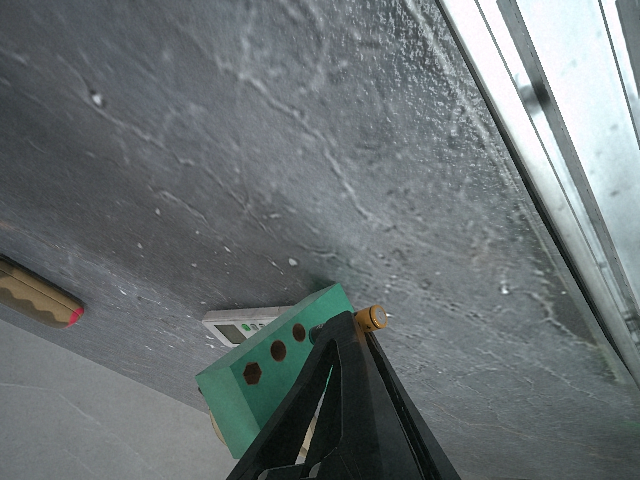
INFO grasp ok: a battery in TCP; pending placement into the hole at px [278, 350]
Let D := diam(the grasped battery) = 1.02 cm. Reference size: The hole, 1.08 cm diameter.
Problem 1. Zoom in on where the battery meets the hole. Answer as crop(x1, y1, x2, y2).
crop(250, 300, 350, 400)
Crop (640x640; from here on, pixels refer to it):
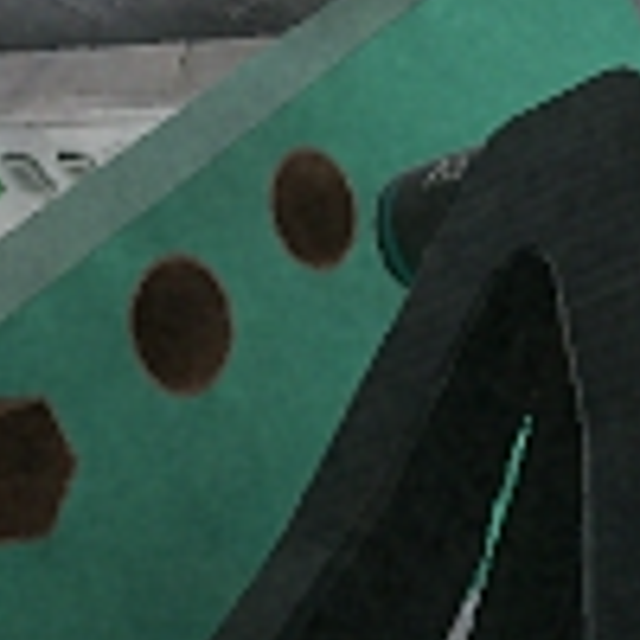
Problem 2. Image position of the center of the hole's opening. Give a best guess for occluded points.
(182,323)
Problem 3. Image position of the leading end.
(415,234)
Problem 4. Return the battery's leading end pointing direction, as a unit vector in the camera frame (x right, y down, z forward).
[-0.67, 0.43, 0.61]
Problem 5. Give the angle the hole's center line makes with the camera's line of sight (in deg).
40.2 degrees
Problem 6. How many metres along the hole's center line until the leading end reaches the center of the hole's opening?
0.0228 m
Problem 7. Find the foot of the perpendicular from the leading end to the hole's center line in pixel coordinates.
(364,270)
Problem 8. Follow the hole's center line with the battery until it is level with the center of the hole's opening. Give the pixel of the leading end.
(236,288)
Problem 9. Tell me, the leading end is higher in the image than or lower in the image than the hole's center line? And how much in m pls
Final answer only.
Higher, 0.0016 m
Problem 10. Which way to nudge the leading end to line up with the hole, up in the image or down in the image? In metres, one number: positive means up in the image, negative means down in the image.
-0.0016
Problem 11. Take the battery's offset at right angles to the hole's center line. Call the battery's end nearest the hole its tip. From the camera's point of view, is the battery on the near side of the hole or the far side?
The far side.
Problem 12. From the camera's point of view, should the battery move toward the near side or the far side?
Toward the near side.
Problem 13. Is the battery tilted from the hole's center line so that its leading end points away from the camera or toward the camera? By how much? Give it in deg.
Away, 4.8 degrees
